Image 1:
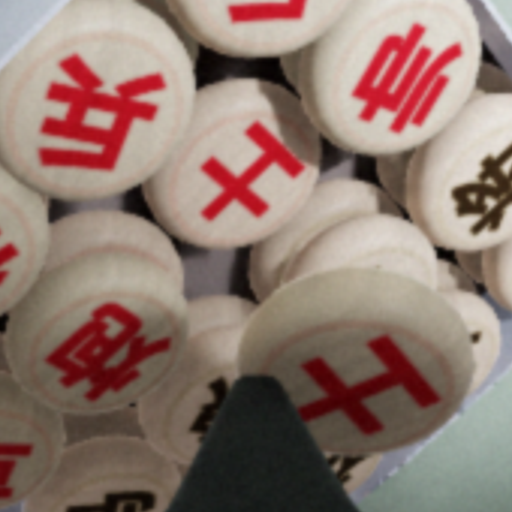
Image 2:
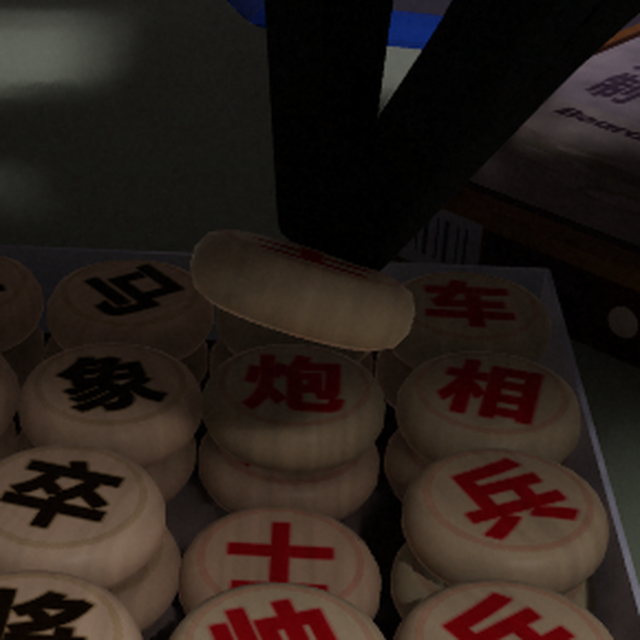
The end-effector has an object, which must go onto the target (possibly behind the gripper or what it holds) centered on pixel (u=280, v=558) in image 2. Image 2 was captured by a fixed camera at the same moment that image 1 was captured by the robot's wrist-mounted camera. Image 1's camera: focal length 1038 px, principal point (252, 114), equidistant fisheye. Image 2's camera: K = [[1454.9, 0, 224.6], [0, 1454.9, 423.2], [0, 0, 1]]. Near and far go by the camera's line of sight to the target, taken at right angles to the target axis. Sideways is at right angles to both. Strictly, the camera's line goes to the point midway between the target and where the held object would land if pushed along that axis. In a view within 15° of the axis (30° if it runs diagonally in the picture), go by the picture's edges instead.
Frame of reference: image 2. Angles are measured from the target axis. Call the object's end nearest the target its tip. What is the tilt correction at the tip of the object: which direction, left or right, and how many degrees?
Right, 14°
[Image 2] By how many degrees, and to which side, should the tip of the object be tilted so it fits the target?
14° to the right
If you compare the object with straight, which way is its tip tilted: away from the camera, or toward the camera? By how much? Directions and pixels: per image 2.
Toward the camera, 22 degrees
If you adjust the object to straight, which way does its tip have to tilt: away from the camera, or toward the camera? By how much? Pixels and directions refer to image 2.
Away from the camera, 22 degrees
